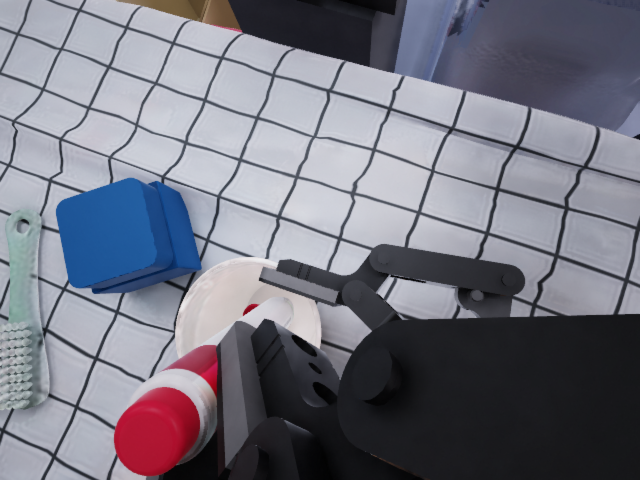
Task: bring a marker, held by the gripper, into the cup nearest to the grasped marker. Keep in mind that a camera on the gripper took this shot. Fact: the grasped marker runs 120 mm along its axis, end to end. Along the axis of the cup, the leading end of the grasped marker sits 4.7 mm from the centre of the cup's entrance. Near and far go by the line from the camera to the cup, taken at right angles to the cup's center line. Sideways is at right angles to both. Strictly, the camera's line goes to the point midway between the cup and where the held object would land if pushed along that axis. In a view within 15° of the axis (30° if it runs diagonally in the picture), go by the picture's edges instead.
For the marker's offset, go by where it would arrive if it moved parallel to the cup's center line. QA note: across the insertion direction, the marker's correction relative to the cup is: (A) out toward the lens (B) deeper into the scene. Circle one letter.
B
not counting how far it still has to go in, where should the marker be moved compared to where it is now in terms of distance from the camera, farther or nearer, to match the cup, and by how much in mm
farther, 22.4 mm
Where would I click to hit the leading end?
(282, 308)
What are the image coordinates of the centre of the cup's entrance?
(246, 331)
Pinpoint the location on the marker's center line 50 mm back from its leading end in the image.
(258, 332)
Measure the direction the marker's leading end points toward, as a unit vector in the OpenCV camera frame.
[0.06, 0.03, 1.00]
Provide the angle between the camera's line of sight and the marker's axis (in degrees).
13 degrees
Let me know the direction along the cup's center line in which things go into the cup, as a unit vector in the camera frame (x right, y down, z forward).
[0.10, 0.12, 0.99]
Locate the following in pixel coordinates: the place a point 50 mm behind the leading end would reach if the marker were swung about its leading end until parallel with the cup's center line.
(253, 318)
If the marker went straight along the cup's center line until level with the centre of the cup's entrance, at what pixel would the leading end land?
(284, 307)
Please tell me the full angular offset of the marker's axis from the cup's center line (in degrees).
6 degrees
